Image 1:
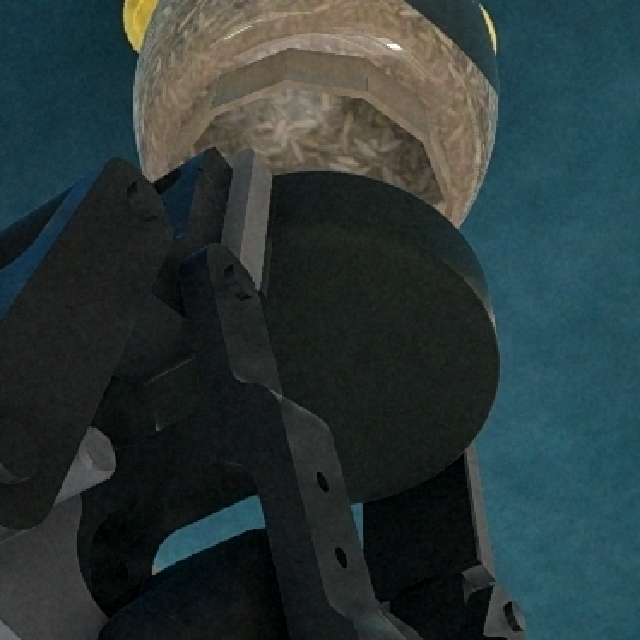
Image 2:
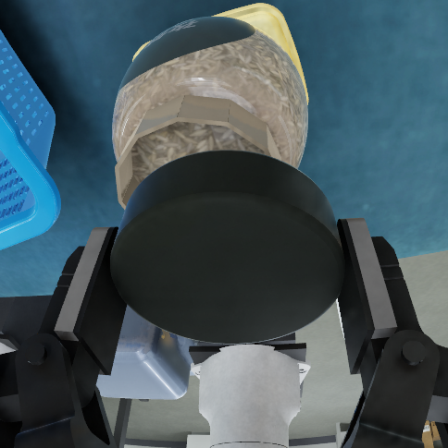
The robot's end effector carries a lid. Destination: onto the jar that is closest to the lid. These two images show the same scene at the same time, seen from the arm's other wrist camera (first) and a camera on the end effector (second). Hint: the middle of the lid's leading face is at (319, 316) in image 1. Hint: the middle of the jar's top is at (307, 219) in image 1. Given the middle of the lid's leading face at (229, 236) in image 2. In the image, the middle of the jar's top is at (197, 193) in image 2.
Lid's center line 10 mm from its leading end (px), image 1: (318, 349)
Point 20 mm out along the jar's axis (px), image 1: (303, 275)
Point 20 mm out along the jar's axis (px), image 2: (189, 236)
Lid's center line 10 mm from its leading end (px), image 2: (228, 262)
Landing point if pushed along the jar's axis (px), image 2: (231, 200)
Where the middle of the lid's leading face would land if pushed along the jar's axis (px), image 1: (322, 268)
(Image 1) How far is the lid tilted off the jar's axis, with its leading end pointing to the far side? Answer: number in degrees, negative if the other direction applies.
-1
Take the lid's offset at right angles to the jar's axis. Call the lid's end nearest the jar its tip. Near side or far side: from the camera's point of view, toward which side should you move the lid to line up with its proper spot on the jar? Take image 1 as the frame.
Near side
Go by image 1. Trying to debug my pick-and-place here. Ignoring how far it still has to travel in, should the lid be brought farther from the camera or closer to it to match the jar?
Closer
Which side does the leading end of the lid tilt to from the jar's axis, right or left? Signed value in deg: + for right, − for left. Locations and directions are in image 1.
0
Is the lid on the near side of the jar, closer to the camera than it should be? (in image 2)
No
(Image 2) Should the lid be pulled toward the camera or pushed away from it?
pulled
